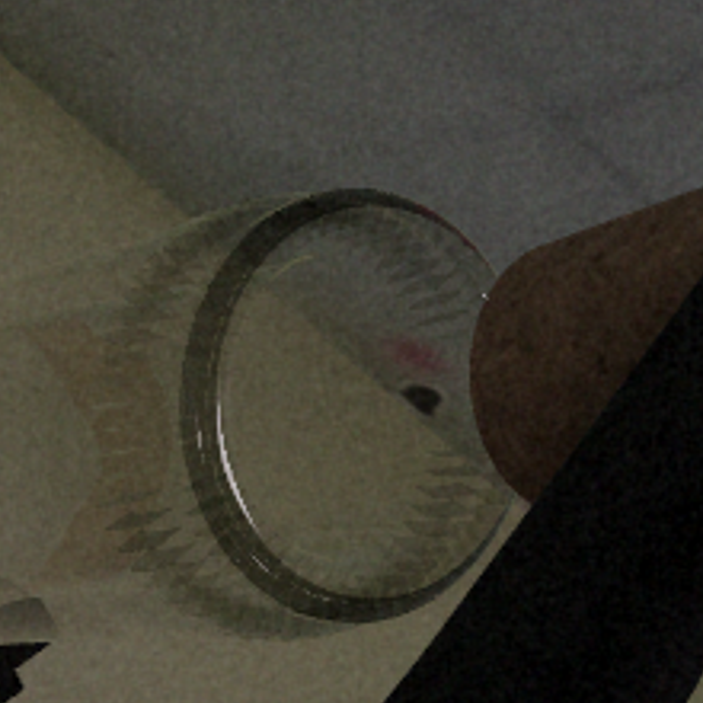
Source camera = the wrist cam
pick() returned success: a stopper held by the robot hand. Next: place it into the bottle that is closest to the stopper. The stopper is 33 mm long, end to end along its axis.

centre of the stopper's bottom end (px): (565, 377)
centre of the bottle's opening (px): (384, 395)
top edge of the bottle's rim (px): (367, 226)
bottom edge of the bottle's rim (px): (402, 570)
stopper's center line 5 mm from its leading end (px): (622, 369)
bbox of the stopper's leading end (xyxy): [459, 243, 661, 519]
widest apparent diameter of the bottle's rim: 342 px
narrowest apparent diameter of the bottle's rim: 275 px
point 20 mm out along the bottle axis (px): (599, 360)
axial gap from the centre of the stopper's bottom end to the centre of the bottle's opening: 13 mm
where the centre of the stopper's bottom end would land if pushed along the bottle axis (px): (430, 399)
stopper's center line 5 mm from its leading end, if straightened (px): (622, 369)
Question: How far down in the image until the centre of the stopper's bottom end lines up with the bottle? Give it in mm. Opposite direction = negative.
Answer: -1
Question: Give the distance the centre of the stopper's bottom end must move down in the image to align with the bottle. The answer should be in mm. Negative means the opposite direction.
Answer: -1
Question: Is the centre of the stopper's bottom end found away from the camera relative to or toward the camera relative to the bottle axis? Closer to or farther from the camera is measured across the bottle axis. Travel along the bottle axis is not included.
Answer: away
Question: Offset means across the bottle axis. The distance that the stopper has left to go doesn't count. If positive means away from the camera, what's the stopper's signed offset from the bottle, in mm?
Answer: +4 mm
